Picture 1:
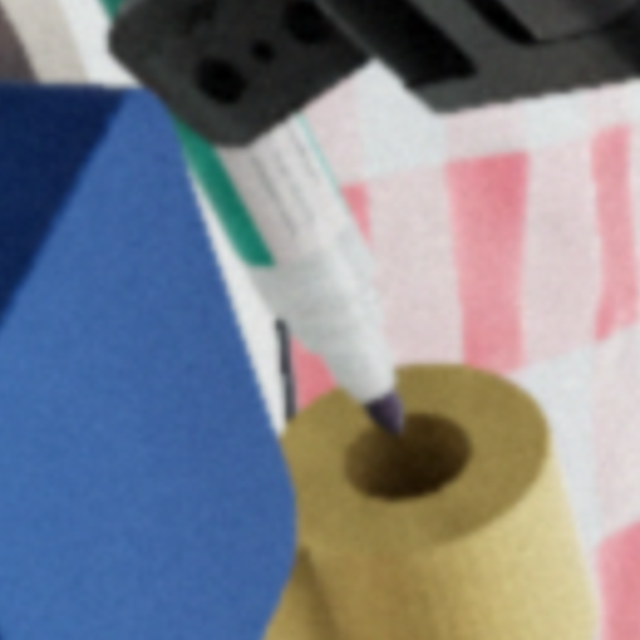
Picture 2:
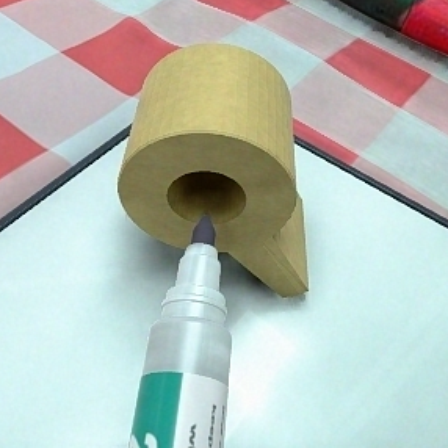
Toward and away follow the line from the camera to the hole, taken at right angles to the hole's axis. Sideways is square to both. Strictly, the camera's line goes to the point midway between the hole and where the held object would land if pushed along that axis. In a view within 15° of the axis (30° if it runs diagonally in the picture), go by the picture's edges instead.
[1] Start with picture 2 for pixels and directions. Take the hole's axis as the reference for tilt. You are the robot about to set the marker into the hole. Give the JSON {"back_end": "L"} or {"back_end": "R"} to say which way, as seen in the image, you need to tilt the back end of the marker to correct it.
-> {"back_end": "R"}

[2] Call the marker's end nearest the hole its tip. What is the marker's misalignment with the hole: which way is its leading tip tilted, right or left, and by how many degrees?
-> Right, 1.5 degrees

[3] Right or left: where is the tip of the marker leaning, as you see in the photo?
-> right

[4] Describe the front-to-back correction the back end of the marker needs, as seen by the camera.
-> Leaning toward the camera

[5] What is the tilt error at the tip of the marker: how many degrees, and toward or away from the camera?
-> 9.5° toward the camera

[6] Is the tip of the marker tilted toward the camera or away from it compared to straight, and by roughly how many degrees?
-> Toward the camera, 9.5°
